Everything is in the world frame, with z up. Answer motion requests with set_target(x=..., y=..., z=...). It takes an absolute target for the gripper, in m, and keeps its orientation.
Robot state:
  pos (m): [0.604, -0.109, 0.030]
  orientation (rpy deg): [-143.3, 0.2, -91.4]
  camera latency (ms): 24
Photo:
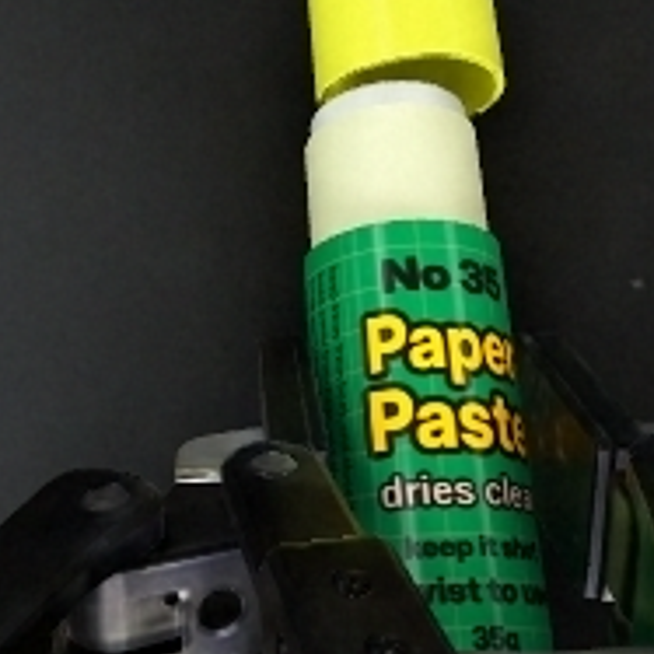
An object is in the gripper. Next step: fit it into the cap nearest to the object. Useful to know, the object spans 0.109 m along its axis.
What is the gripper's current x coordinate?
0.604 m
